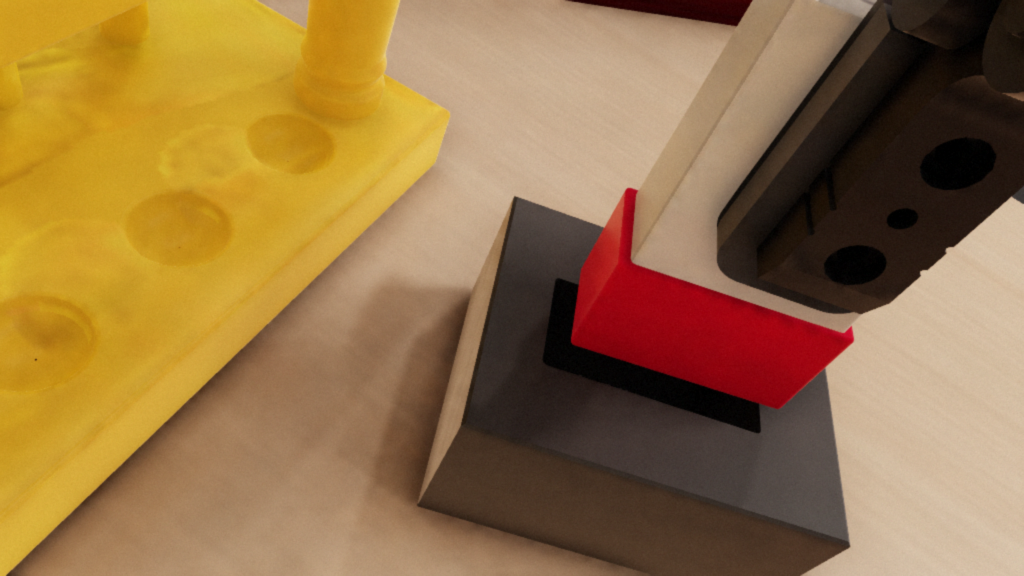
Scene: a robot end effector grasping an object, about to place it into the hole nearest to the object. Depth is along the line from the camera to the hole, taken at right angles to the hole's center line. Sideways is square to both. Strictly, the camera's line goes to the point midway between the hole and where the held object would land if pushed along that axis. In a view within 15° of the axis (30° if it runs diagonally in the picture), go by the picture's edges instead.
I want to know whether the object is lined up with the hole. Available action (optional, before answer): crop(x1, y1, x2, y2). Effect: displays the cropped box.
crop(340, 86, 830, 576)
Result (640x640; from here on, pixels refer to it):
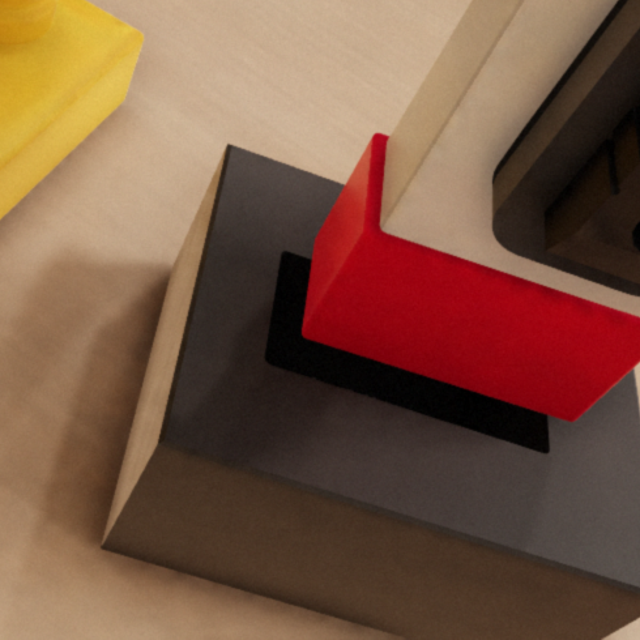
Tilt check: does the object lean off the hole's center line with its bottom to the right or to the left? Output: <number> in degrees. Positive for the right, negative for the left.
1
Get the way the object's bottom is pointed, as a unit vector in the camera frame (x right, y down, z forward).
[-0.28, 0.60, 0.75]
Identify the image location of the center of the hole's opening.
(412, 349)
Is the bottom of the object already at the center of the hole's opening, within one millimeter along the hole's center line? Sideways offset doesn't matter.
no
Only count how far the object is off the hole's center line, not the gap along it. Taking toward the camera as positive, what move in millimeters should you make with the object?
2 mm
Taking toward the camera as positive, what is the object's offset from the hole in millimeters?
-2 mm
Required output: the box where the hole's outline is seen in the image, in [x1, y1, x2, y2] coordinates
[263, 249, 550, 455]
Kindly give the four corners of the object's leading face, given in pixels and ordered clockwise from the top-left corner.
(313, 238), (565, 321), (573, 425), (299, 338)
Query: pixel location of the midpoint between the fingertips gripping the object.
(606, 132)
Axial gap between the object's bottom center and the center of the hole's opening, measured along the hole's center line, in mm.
4 mm
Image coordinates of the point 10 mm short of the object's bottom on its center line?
(475, 285)
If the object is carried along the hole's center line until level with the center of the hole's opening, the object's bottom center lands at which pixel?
(427, 344)
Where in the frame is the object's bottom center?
(440, 329)
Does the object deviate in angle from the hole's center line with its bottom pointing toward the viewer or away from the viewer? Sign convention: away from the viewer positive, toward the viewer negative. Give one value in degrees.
1
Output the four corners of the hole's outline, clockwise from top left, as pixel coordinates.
(282, 249), (542, 338), (550, 455), (263, 362)
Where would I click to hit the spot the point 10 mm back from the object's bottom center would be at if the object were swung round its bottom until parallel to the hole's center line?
(477, 285)
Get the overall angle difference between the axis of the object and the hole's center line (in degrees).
1
